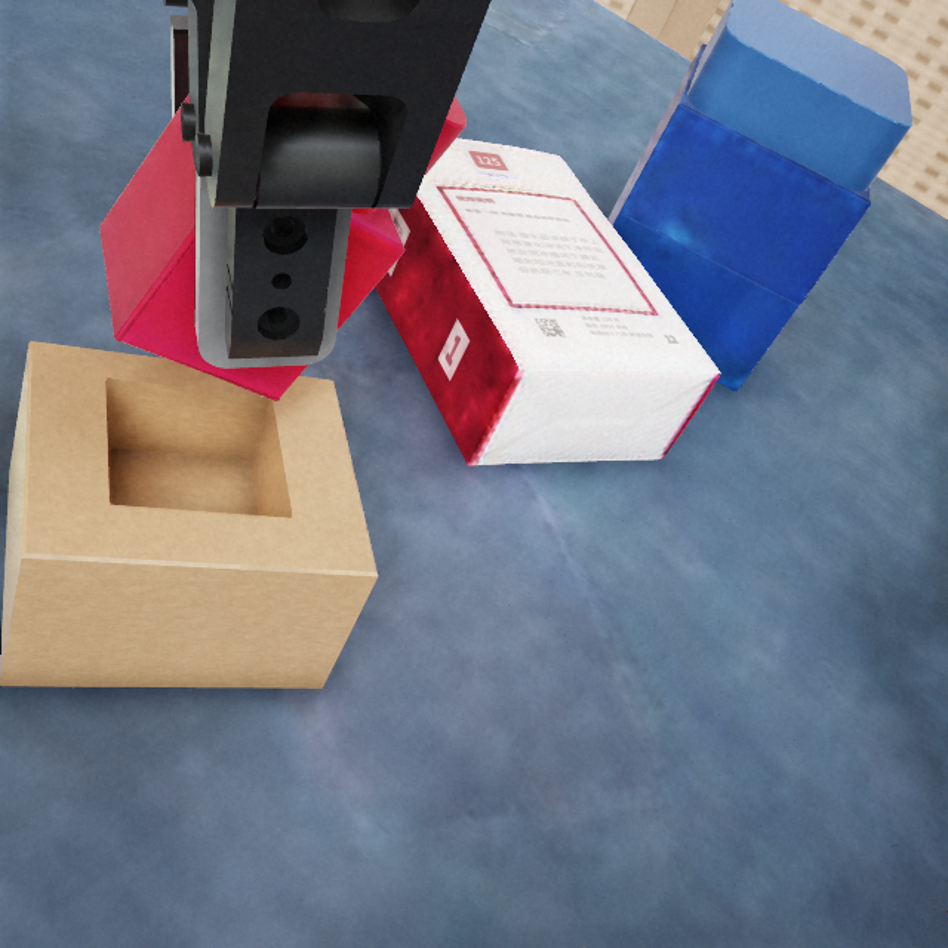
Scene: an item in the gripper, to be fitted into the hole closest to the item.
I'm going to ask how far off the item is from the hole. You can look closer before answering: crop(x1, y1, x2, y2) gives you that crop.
crop(0, 160, 440, 600)
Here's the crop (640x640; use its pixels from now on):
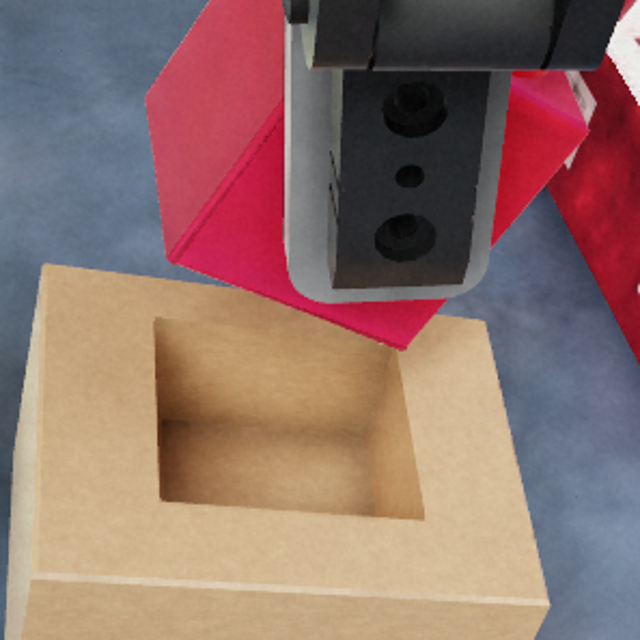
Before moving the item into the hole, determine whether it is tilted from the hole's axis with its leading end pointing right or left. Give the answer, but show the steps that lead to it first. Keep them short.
Leading end at x=274, y=224
10 mm back along its center line: x=318, y=166
If it were straight, that would be at x=292, y=159
The difference has a component of 27.4 px right
At about 8.71 px/mm, that's 27.4 / 8.71 = 3.1 mm
Its tail end leans asin(3.1 / 10) = 18° that way, so its leading end points left
Answer: left
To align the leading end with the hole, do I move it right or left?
right
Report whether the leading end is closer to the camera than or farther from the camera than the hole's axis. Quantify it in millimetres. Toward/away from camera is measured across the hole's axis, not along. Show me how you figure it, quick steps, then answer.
Leading end at x=274, y=224, hole at x=287, y=417
Gap along the axis ≈ 22.6 mm
Pushed straight in, it lands at x=239, y=357
Its miss has a component of 45.0 px farther from the camera
Scale that way ≈ 5.2 px/mm
Offset = 45.0 / 5.2 = 8.7 mm
Answer: farther, 8.7 mm
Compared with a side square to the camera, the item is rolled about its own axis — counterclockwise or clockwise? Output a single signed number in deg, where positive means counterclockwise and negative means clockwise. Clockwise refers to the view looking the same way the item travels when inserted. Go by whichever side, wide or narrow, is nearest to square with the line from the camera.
28
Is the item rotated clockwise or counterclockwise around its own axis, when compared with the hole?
counterclockwise
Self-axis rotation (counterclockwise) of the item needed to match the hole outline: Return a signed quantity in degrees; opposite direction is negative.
-3
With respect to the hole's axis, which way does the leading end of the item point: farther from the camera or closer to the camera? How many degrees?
closer, 6 deg
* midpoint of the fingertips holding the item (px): x=363, y=133
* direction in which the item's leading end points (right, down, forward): [-0.64, 0.63, 0.44]
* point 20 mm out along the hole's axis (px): x=322, y=301
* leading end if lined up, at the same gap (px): x=327, y=285
